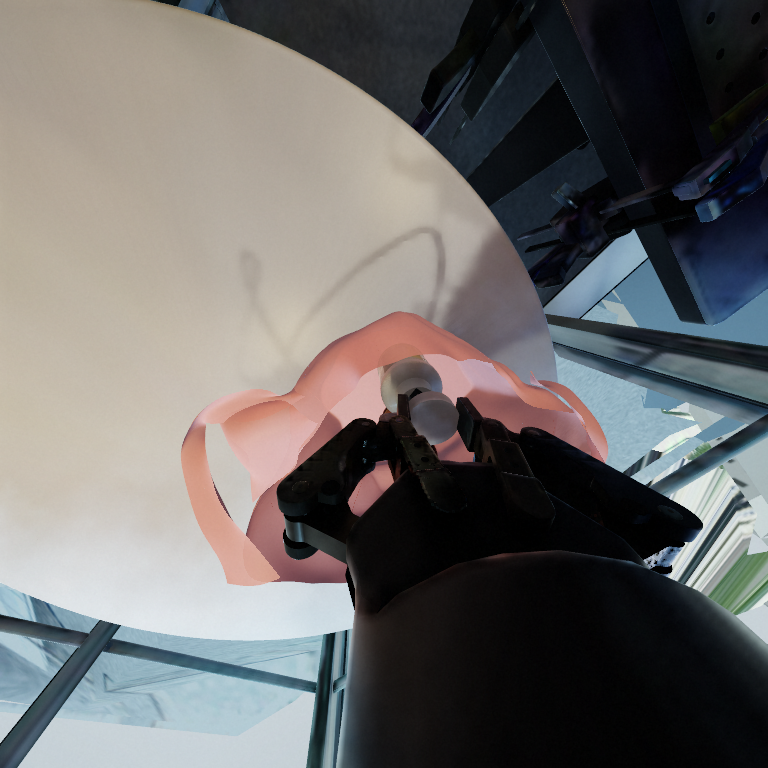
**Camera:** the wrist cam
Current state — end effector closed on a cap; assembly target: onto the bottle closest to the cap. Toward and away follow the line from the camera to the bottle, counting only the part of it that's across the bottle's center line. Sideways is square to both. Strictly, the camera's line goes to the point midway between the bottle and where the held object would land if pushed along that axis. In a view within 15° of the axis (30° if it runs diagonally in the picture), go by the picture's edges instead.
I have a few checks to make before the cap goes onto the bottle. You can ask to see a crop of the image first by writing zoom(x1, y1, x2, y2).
zoom(370, 370, 470, 470)
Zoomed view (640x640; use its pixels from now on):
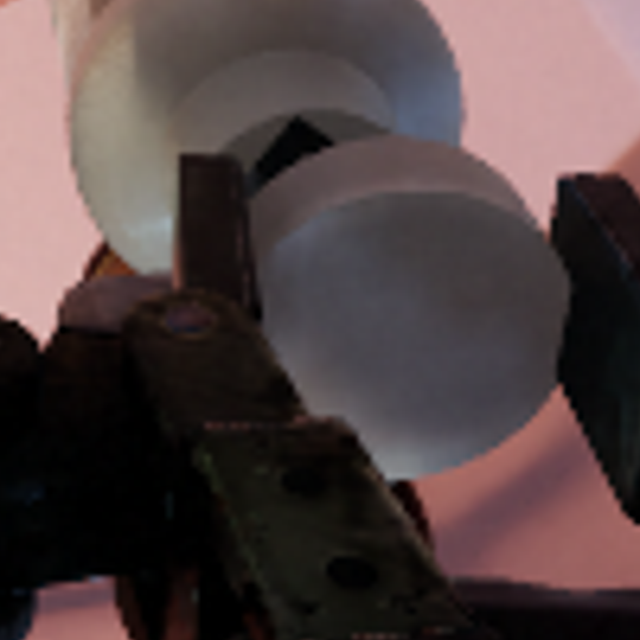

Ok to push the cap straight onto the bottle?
No. Swing the cap's tail end 3° right, pivoting on its leading end. Shift the cap 4.7 mm left and 5.7 mm towards the camera. Then guide it straight on.

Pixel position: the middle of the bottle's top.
x=306, y=223

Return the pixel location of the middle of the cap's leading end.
x=377, y=283

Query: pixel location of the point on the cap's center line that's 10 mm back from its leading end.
x=396, y=332

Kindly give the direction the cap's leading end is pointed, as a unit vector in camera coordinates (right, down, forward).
[-0.03, -0.42, 0.91]

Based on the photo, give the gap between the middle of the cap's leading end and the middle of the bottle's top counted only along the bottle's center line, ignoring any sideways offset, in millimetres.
9.3 mm

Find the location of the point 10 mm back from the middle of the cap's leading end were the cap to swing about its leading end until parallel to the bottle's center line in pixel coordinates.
x=400, y=330

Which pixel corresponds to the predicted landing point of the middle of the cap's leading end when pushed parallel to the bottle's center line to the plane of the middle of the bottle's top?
x=358, y=244

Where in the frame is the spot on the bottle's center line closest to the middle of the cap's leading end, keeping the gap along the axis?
x=323, y=262

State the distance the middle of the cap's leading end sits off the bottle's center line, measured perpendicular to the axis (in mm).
7.4 mm

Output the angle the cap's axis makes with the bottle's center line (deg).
3°
